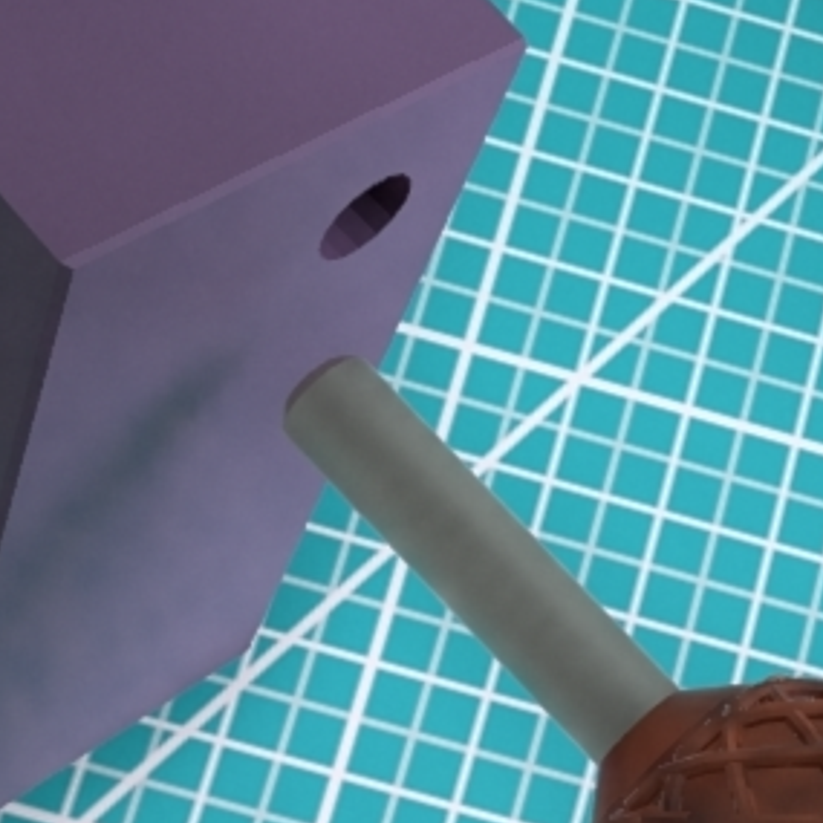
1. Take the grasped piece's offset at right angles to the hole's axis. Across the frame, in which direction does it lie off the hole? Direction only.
left
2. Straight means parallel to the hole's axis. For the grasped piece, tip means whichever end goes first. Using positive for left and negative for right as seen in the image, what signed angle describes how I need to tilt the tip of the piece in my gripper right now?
-2°
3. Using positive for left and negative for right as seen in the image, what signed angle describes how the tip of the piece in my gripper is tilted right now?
2°
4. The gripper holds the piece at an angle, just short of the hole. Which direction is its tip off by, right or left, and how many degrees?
Left, 2 degrees
